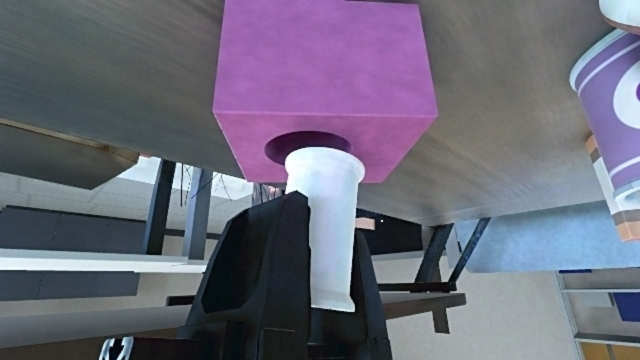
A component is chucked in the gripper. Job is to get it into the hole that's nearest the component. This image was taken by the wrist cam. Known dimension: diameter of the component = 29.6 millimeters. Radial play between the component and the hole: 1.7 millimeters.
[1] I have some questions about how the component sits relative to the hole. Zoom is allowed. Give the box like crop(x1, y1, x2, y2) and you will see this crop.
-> crop(210, 80, 420, 290)
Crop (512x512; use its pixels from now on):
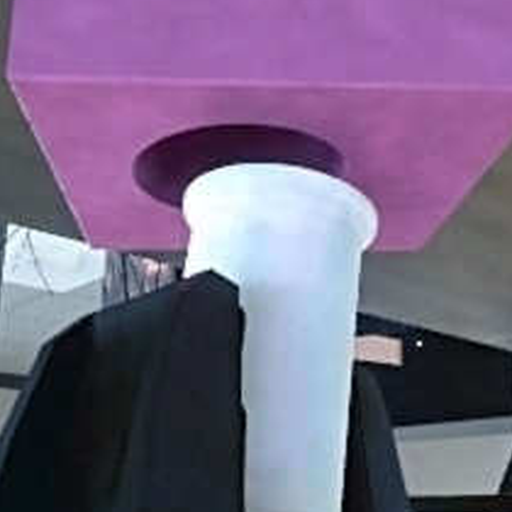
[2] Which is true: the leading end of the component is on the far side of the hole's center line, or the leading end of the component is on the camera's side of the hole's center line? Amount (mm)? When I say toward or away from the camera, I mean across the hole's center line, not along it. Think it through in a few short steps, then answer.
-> Leading end at (280, 212), hole at (240, 176)
Gap along the axis ≈ 5.9 mm
Pushed straight in, it lands at (279, 178)
Its miss has a component of 2.3 px away from the camera
Scale that way ≈ 2.72 px/mm
Offset = 2.3 / 2.72 = 0.8 mm
Answer: far side, 0.8 mm
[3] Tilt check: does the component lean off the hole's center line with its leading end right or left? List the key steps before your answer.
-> Leading end at (280, 212)
30 mm back along its center line: (254, 408)
If it were straight, that would be at (286, 412)
The difference has a component of 32.3 px left
At about 7.26 px/mm, that's 32.3 / 7.26 = 4.4 mm
Its back end leans asin(4.4 / 30) = 8° that way, so its leading end points right
Answer: right
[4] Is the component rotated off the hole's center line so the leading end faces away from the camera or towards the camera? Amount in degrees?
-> away, 5 deg
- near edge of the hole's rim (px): (236, 123)
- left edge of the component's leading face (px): (185, 202)
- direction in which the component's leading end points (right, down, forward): [0.12, -0.90, 0.41]
